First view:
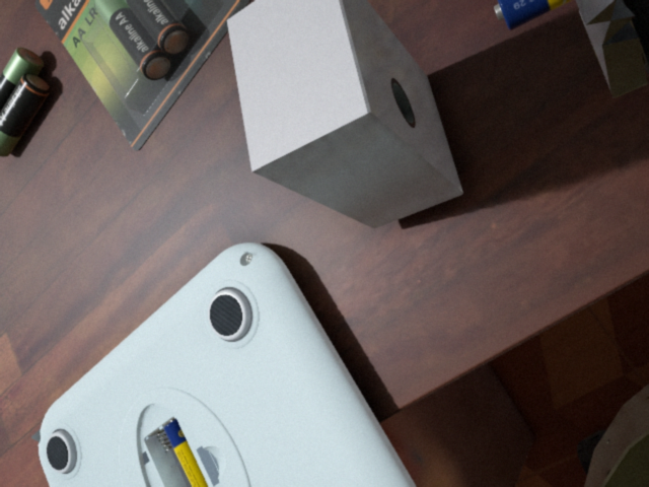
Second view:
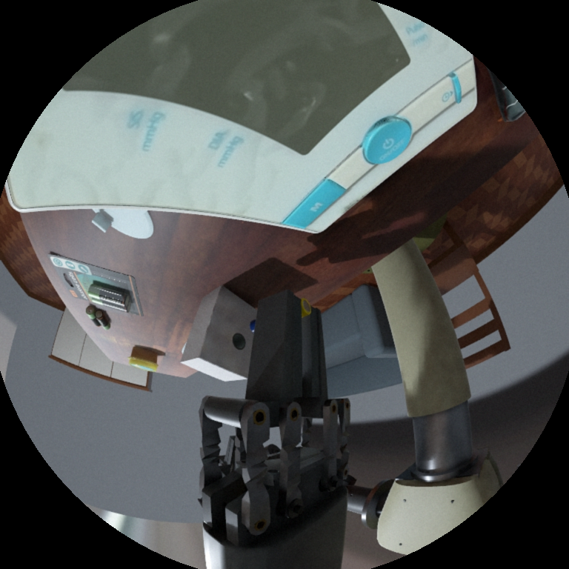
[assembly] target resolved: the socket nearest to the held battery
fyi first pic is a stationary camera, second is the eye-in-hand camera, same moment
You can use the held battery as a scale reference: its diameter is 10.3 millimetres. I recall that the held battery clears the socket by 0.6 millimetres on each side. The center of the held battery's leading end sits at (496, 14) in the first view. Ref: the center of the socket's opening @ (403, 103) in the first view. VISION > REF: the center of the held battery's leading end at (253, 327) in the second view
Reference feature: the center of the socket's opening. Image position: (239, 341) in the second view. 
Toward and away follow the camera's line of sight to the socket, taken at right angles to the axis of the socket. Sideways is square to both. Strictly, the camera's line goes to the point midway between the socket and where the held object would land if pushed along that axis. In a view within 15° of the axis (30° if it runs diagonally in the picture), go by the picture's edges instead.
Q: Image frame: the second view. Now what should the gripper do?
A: Move the held battery 6.1 mm toward the bottom of the picture and 8.6 mm further from the camera. Then push it straight in.
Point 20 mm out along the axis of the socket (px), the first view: (476, 67)
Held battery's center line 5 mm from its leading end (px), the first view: (516, 3)
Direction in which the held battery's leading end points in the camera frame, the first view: [-0.84, 0.32, 0.43]
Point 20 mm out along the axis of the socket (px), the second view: (256, 335)
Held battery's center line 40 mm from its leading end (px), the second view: (300, 308)
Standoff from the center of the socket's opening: 28.4 mm
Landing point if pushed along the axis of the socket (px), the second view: (229, 336)
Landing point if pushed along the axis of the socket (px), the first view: (393, 69)
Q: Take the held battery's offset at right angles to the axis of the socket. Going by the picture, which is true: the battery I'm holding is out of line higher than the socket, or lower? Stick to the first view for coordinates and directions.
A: higher
